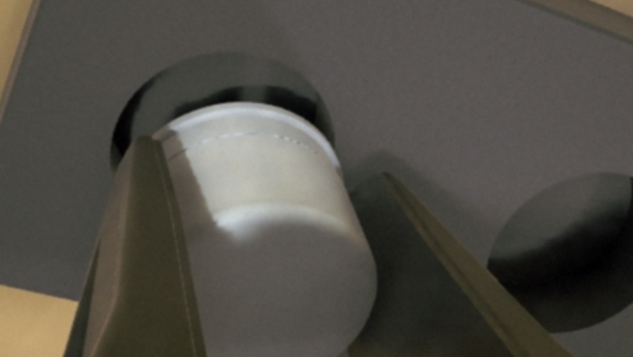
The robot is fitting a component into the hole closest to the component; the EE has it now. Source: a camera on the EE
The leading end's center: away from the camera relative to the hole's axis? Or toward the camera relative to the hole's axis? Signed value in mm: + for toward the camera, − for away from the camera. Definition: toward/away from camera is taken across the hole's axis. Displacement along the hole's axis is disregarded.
-3

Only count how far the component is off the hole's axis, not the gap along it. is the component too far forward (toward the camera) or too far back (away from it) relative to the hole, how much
too far back, 3 mm

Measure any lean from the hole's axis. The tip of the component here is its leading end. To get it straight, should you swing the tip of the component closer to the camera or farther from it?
farther

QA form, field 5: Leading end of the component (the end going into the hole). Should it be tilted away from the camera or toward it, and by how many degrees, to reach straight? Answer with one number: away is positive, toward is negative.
5.0°

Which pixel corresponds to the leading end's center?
(232, 195)

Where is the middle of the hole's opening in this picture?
(224, 155)

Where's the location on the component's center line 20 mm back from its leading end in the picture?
(254, 289)

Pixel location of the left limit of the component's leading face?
(123, 221)

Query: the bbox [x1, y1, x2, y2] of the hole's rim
[109, 51, 334, 248]

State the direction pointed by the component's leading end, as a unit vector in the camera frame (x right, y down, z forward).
[-0.19, -0.54, 0.82]

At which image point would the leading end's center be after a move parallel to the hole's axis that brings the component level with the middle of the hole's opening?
(228, 174)

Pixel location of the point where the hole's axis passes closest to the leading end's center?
(229, 175)
